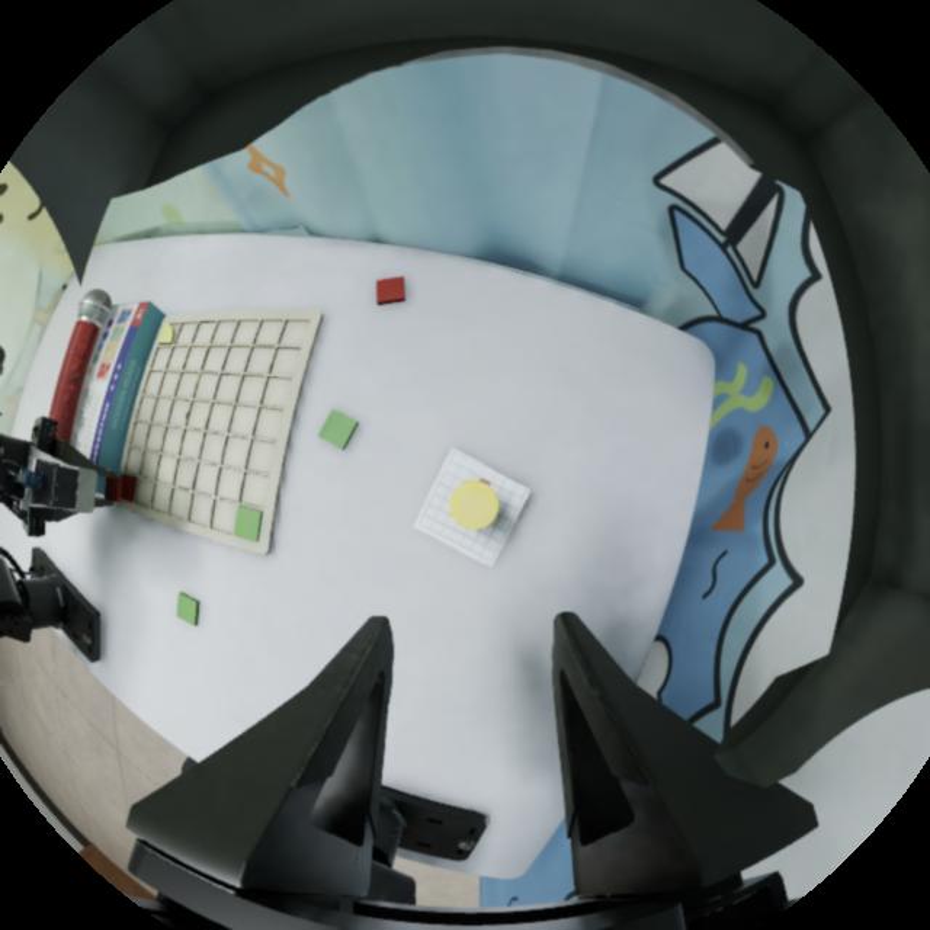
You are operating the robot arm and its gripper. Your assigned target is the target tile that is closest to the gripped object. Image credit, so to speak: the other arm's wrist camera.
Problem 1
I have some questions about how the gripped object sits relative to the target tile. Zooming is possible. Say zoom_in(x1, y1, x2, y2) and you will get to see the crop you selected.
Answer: zoom_in(50, 420, 200, 570)
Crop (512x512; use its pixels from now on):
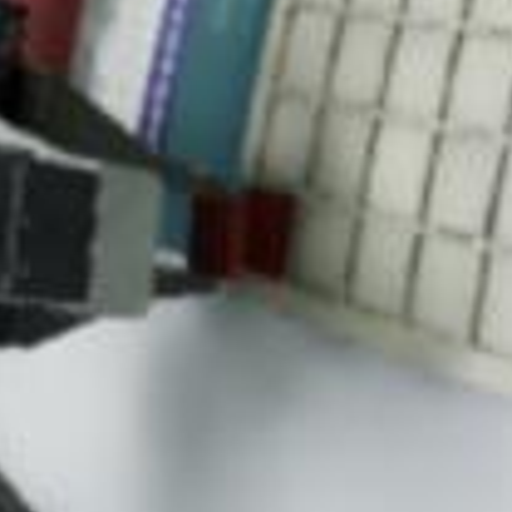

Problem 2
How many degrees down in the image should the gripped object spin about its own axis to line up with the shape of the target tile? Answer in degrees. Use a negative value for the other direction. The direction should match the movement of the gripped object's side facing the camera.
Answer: +5

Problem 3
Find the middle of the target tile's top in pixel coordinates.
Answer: (261, 230)

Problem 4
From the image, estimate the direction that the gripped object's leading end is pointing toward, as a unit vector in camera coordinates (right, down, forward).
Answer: [-0.01, 0.14, 0.99]

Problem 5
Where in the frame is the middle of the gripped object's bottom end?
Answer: (222, 237)

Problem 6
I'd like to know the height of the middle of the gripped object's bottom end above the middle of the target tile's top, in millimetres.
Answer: 11.8 mm

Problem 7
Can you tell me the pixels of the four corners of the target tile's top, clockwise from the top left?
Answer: (246, 184), (289, 195), (278, 279), (235, 264)

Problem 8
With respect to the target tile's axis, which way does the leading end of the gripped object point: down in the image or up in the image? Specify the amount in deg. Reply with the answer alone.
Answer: 0°

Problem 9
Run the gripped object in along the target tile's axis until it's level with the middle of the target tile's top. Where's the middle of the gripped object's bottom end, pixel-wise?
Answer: (248, 241)

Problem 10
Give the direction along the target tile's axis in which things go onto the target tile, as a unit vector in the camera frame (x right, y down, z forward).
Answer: [0.02, 0.15, 0.99]

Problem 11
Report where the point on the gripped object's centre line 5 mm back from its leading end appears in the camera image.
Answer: (210, 235)

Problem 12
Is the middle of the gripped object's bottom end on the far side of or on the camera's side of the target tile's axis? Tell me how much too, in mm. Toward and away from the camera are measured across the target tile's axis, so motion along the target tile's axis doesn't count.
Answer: Can't tell exactly from this view: probably between 5.0 mm to the far side and 18.0 mm to the far side. A closer look or another angle would help.

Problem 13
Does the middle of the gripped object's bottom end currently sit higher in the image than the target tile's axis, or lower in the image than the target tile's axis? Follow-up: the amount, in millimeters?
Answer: lower, 3.6 mm
